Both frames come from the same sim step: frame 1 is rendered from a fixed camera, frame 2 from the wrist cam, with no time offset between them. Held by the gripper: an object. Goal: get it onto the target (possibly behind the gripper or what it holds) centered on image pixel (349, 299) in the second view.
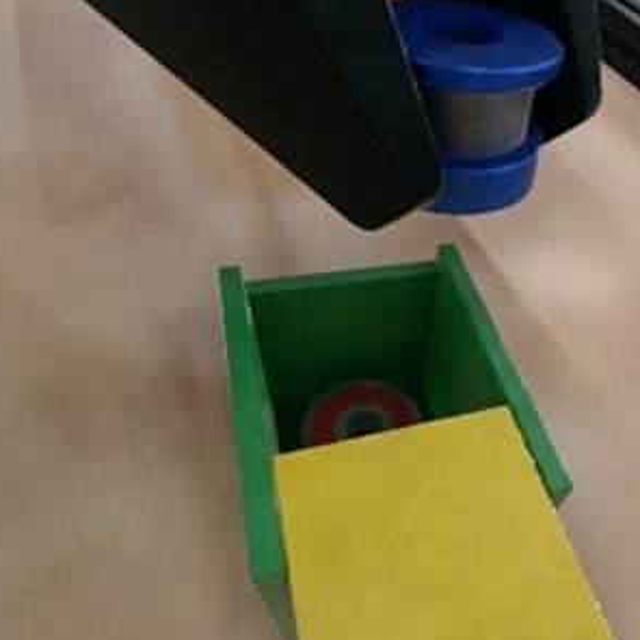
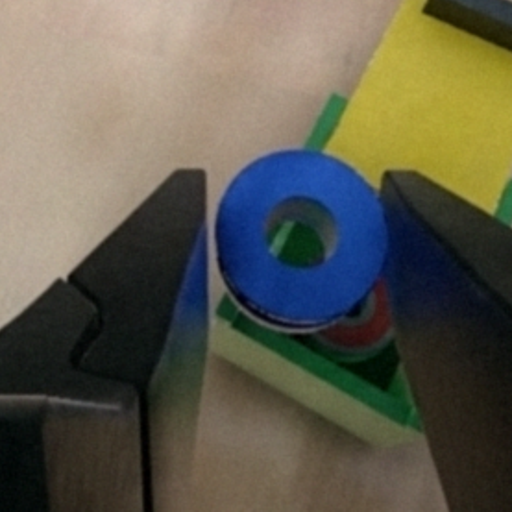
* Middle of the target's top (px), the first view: (364, 428)
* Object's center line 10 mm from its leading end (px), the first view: (456, 74)
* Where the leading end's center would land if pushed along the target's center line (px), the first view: (416, 371)
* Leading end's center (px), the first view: (446, 168)
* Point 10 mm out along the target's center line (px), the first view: (365, 391)
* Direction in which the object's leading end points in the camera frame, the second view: [0.06, 0.38, 0.92]

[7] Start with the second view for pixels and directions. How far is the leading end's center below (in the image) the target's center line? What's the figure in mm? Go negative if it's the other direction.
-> +2.0

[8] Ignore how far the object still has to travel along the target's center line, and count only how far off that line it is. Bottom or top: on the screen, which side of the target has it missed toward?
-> bottom
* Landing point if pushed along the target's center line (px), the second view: (270, 312)
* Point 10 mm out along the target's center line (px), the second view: (359, 286)
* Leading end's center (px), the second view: (292, 253)
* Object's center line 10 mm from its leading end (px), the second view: (298, 238)

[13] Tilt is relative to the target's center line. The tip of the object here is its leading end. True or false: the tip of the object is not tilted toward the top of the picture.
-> False

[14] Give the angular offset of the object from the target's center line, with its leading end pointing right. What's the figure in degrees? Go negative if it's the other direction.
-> +2
